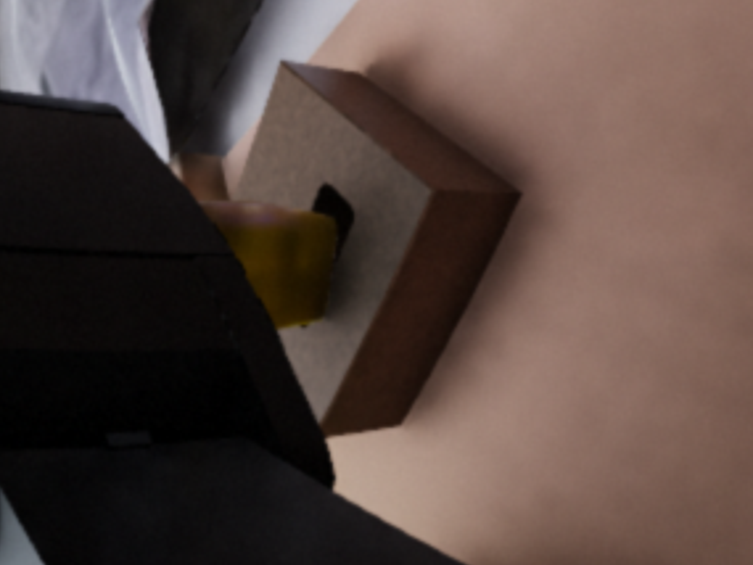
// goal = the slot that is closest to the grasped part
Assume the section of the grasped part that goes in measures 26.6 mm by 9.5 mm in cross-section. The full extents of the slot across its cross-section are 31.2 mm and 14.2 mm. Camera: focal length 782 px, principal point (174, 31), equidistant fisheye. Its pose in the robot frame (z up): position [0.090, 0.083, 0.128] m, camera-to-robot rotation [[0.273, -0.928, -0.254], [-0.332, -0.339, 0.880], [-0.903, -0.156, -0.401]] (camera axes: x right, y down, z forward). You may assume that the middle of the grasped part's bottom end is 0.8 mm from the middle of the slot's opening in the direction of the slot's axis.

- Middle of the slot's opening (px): (314, 256)
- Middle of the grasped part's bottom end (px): (324, 267)
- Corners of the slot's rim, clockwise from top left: (323, 177), (357, 211), (304, 333), (276, 295)
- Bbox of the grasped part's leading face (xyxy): [306, 211, 342, 324]
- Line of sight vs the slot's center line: 54 deg
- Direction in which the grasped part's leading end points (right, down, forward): [0.93, 0.13, 0.35]
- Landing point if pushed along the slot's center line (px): (327, 267)
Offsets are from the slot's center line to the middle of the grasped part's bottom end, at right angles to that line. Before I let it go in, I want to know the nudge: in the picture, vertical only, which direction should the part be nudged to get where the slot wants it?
Up
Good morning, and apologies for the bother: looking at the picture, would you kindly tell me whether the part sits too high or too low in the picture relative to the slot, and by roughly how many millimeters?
Too low, by 2.3 mm
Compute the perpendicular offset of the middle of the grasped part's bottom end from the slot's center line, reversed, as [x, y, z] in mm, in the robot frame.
[-0.7, 5.2, 0.0]
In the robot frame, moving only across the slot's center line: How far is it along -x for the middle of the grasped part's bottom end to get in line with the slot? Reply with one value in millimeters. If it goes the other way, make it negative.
0.7
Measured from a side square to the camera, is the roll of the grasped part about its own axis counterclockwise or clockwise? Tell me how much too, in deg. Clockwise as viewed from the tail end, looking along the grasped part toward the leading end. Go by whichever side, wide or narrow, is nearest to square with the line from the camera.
Clockwise, 13 deg
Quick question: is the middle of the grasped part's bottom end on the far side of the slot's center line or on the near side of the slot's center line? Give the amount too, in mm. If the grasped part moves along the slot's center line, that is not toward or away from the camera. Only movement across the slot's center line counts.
Near side, 4.7 mm
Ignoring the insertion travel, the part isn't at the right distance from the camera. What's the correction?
Move it farther from the camera.
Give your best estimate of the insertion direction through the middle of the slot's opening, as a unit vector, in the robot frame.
[0.00, 0.00, -1.00]
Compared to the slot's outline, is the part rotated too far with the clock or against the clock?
against
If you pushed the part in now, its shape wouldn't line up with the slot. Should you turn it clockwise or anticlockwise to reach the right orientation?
Turn it clockwise.
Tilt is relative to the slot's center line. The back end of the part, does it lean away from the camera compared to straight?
Yes
